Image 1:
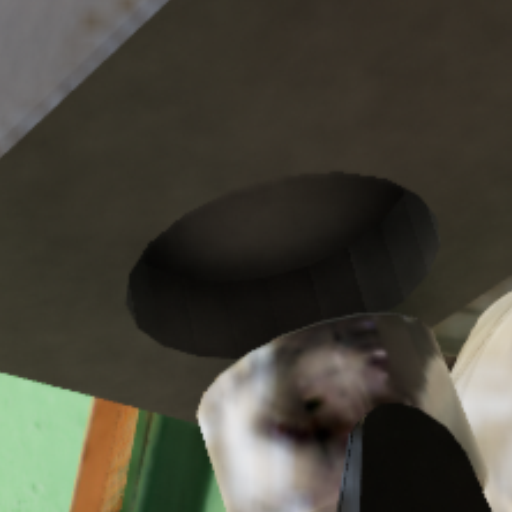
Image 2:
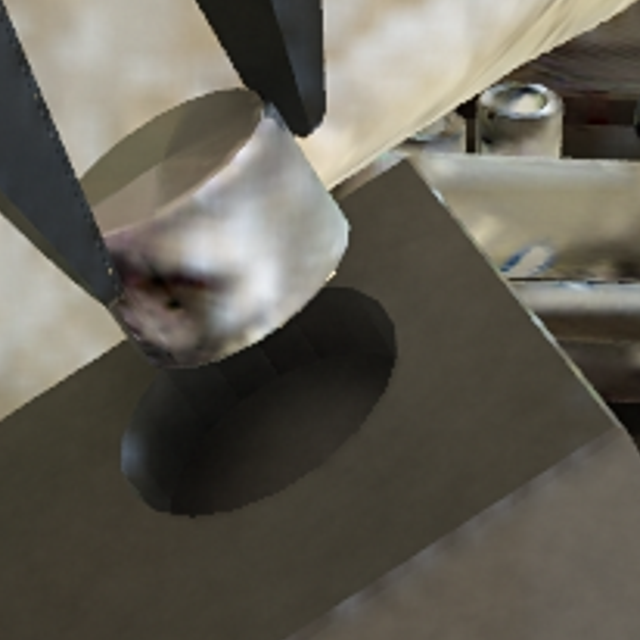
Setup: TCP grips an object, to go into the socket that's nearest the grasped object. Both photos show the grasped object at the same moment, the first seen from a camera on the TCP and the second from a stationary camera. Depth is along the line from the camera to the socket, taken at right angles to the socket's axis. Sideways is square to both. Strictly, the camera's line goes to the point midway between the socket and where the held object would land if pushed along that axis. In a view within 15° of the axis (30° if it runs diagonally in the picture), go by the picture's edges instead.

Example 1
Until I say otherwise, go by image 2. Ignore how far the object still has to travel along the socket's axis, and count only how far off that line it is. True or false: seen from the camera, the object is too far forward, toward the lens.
False
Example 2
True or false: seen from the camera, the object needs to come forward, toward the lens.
True
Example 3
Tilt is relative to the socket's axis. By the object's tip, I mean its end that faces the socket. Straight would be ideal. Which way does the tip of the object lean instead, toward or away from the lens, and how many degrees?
Toward the lens, 8°
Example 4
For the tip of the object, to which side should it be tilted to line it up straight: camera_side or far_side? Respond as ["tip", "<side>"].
["tip", "far_side"]
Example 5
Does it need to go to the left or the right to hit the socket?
left
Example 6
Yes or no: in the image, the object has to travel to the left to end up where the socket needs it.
Yes
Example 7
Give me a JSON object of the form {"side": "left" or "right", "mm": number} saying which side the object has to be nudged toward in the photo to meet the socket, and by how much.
{"side": "left", "mm": 3.7}
